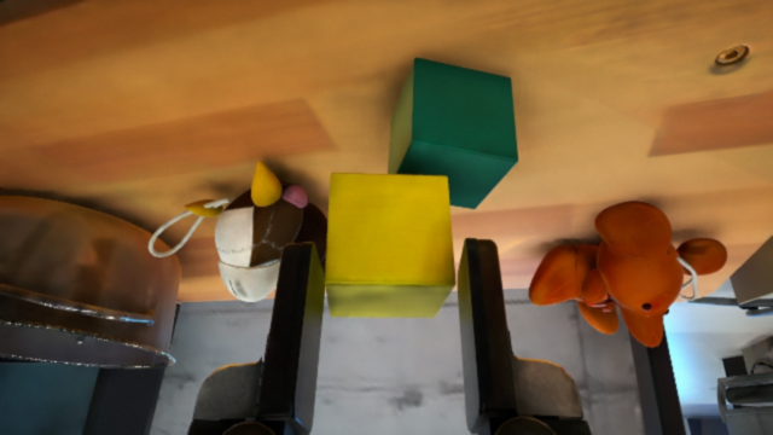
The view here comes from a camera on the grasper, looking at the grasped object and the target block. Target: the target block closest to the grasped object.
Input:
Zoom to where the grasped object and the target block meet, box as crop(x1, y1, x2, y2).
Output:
crop(250, 15, 670, 435)
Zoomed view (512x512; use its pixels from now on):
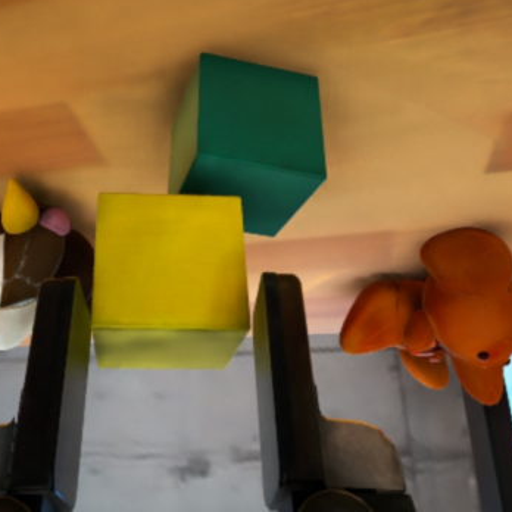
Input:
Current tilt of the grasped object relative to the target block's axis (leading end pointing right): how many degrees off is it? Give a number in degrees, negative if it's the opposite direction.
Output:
-3.4
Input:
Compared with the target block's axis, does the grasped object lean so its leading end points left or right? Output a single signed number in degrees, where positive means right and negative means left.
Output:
-3.4
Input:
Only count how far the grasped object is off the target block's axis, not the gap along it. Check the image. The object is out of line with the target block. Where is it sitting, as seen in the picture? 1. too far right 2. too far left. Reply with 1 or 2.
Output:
2
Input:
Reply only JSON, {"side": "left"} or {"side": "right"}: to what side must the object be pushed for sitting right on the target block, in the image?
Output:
{"side": "right"}
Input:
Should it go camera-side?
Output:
No.
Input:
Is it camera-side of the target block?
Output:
Yes.
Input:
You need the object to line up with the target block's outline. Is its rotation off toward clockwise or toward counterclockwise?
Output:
It's off toward counterclockwise.
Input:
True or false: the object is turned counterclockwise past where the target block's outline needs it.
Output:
True
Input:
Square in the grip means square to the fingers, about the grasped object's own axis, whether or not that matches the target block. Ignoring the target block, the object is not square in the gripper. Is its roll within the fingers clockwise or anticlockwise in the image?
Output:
Clockwise
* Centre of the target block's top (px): (240, 201)
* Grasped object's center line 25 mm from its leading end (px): (166, 333)
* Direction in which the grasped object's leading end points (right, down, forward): [-0.01, -0.89, 0.45]
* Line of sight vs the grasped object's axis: 61.4 degrees
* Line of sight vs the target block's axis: 58.9 degrees
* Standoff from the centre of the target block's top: 7.8 mm
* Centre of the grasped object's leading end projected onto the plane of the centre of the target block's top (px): (167, 197)
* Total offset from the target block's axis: 17.1 mm
